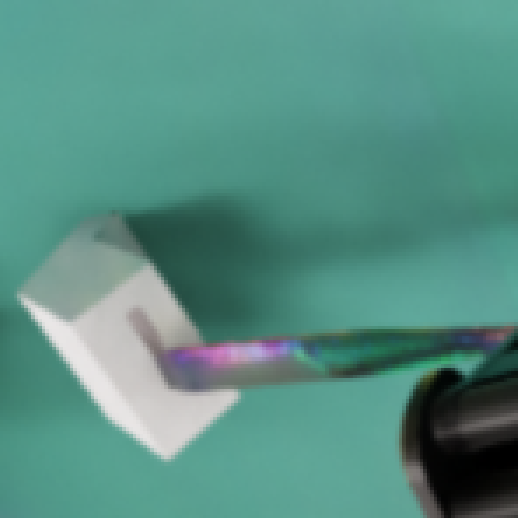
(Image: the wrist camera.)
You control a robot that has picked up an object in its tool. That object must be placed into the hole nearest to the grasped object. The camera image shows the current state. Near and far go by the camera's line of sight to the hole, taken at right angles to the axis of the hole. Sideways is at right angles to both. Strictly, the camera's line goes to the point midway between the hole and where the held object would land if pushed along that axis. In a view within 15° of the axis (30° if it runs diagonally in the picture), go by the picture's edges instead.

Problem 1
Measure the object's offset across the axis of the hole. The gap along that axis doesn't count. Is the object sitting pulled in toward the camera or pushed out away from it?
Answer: Pushed out away from the camera, 8 mm.
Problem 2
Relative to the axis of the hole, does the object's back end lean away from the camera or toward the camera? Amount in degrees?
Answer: 3.1° away
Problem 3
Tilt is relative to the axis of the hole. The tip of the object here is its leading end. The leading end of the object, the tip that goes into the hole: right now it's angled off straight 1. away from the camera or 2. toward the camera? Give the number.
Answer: 2
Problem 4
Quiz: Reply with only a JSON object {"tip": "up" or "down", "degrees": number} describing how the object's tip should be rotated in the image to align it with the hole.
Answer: {"tip": "up", "degrees": 19.5}
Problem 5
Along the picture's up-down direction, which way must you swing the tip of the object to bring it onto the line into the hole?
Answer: Upward
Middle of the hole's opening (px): (146, 331)
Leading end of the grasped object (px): (164, 371)
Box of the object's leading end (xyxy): [154, 353, 173, 389]
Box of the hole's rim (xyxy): [124, 303, 168, 358]
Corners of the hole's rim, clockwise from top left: (124, 314), (138, 303), (168, 347), (154, 358)
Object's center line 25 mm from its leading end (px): (224, 365)
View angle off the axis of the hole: 25.9°
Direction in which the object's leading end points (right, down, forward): [-0.78, 0.18, 0.60]
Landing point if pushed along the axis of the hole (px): (156, 367)
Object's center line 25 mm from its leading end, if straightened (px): (205, 395)
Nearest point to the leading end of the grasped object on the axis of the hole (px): (154, 335)
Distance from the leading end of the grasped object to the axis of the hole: 10 mm
